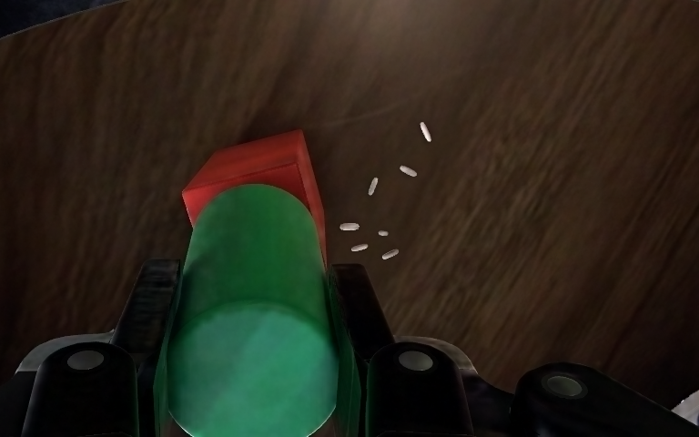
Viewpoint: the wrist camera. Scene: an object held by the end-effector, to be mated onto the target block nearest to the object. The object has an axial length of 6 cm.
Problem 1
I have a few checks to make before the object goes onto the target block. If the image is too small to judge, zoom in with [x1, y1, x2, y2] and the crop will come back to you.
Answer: [40, 27, 450, 437]
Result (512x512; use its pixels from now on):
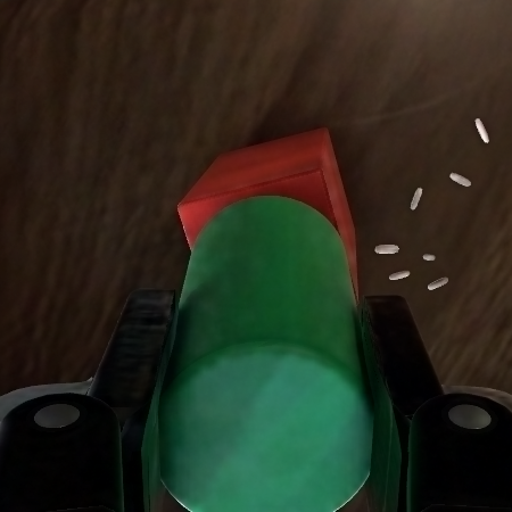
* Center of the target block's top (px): (269, 257)
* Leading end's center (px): (269, 266)
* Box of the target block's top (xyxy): [174, 167, 360, 343]
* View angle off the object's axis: 23 deg
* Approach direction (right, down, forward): [-0.05, -0.25, 0.97]
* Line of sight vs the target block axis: 16 deg
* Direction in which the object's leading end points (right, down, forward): [-0.12, -0.36, 0.93]
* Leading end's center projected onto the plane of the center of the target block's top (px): (271, 257)
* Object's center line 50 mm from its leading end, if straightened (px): (240, 370)
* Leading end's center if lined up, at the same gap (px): (266, 265)

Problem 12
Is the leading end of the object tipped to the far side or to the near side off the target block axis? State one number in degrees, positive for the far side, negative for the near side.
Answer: -5

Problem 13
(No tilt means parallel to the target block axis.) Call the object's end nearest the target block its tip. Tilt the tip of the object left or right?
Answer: Right

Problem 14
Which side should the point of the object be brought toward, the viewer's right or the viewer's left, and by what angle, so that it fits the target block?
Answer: The viewer's right, 6°
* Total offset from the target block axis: 1 mm
